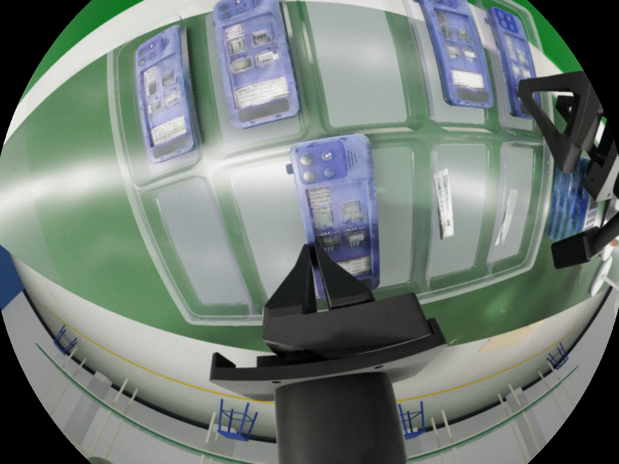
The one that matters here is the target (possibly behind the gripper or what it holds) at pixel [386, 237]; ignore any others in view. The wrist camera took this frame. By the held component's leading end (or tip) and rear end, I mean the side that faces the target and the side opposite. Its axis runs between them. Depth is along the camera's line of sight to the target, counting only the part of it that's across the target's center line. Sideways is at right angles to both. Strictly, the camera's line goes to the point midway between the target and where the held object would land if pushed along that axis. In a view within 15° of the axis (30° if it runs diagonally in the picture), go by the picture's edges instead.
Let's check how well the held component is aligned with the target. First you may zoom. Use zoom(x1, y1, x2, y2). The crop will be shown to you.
zoom(130, 0, 500, 370)
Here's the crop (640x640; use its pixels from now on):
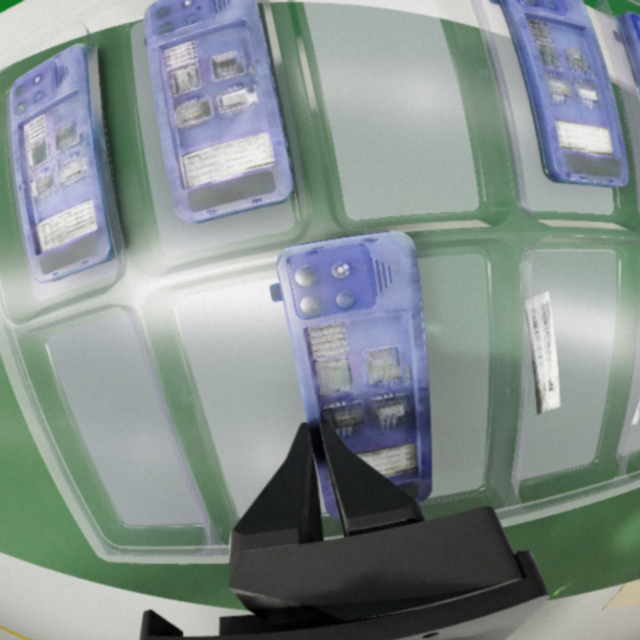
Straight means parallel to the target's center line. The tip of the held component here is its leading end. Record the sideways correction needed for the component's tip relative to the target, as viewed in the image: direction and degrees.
Right, 3.3°
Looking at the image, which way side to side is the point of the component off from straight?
Left
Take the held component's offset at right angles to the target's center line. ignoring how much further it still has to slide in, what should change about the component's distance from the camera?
make it farther
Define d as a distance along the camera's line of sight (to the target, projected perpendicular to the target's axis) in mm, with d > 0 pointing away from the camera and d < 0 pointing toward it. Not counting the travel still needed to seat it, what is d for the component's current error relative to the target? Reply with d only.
-32.8
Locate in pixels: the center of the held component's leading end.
x=357, y=384
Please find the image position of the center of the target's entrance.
x=443, y=410
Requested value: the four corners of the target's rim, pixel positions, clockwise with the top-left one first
x=334, y=252, x=517, y=237, x=504, y=515, x=372, y=540
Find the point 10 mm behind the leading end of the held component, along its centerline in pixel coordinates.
x=361, y=392
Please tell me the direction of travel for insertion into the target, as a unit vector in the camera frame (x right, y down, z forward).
[0.03, -0.41, 0.91]
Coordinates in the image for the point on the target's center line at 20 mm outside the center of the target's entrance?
x=456, y=429
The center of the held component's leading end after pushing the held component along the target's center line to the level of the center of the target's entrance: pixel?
x=357, y=382
